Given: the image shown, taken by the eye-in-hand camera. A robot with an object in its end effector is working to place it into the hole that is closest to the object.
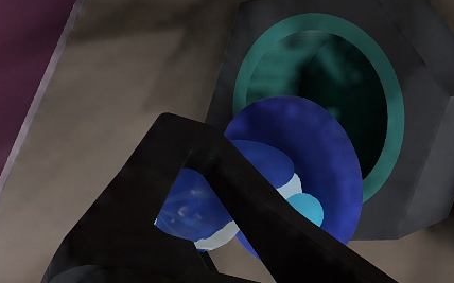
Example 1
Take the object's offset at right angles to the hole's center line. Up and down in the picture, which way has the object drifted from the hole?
Down
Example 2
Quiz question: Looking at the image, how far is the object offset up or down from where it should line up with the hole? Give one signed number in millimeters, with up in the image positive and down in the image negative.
-16.6 mm
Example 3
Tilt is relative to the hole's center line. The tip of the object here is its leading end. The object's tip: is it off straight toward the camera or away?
Toward, by 5°.
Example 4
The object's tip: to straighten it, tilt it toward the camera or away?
Away, by 5°.
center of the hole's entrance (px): [312, 114]
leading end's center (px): [292, 180]
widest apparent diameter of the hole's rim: 168 px
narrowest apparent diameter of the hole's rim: 141 px
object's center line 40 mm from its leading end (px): [181, 206]
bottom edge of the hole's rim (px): [328, 197]
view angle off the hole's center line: 33°
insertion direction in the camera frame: [0.61, -0.03, 0.80]
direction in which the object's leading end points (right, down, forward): [0.67, -0.05, 0.74]
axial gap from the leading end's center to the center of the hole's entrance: 13.8 mm
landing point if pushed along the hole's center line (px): [320, 173]
